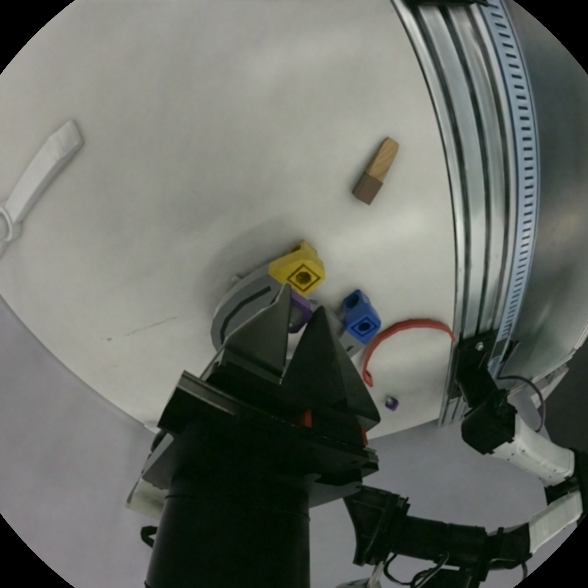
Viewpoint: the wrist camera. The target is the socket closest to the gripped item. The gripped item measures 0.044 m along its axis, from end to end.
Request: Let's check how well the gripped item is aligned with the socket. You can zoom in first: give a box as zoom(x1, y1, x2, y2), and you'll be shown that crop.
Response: zoom(240, 250, 340, 350)
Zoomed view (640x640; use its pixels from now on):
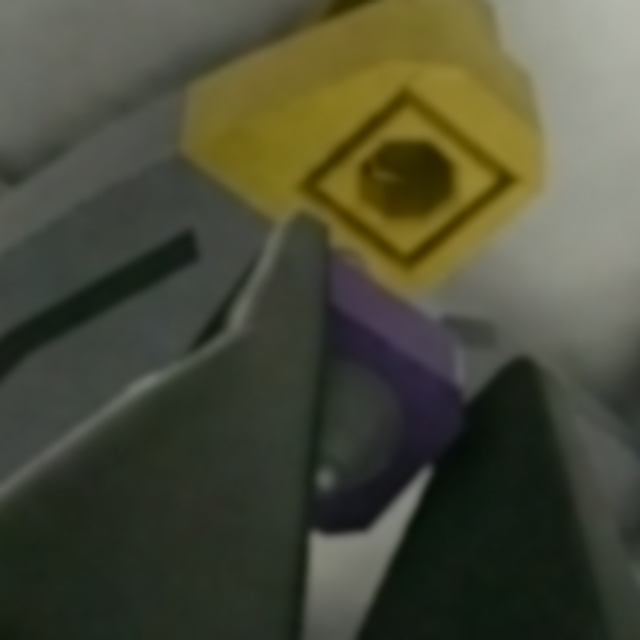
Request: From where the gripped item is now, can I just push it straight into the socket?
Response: No. Tilt the gripped item's rear end 2° right and 12° away from the camera, pivoting on its leading end. Shift the gripped item 8.5 mm right and 4.2 mm away from the camera. Then slide it straight in.
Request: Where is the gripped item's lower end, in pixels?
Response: (337, 264)
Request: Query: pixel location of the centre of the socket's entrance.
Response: (406, 183)
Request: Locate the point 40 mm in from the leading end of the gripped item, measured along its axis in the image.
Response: (322, 459)
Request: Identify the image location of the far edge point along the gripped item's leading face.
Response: (339, 289)
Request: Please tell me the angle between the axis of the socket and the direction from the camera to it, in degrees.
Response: 35°
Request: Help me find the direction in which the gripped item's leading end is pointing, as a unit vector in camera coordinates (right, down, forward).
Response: [0.03, -0.44, 0.90]
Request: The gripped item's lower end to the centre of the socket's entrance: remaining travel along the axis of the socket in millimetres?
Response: 21.2 mm
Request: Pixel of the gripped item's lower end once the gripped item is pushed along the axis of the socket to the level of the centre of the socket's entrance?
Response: (335, 158)
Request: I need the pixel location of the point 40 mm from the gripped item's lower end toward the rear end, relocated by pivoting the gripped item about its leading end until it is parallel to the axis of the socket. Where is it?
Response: (343, 529)
